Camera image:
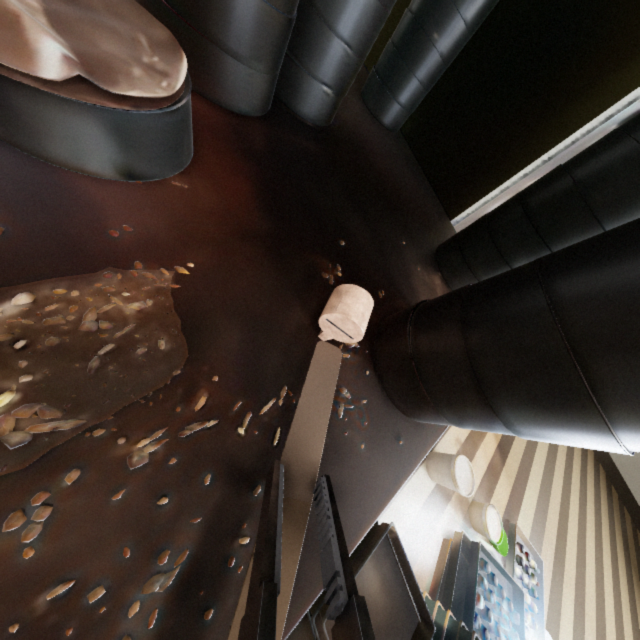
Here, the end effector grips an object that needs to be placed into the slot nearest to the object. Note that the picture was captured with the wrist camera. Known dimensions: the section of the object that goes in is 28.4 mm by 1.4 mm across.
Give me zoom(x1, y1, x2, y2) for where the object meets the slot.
zoom(190, 300, 360, 470)
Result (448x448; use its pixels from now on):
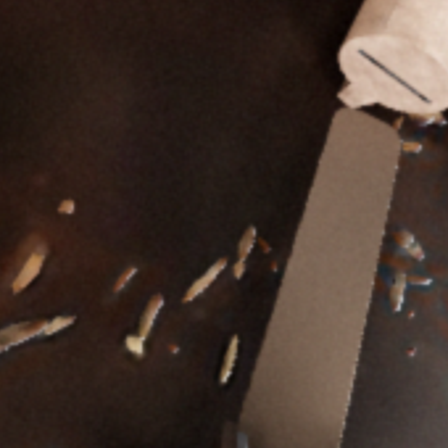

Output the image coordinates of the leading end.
[371, 116]

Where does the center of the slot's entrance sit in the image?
[395, 77]

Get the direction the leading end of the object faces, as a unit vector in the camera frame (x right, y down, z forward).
[0.25, -0.80, 0.54]

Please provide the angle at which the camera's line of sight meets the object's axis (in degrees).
62.9°

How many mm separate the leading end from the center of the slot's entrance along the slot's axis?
14.7 mm

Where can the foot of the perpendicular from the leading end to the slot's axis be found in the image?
[381, 109]

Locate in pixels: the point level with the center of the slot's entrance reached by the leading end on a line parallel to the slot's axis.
[385, 85]

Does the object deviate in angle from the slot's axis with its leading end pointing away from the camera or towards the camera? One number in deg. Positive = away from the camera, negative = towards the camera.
-0.3

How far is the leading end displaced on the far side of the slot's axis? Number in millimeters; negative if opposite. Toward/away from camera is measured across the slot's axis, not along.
7.9
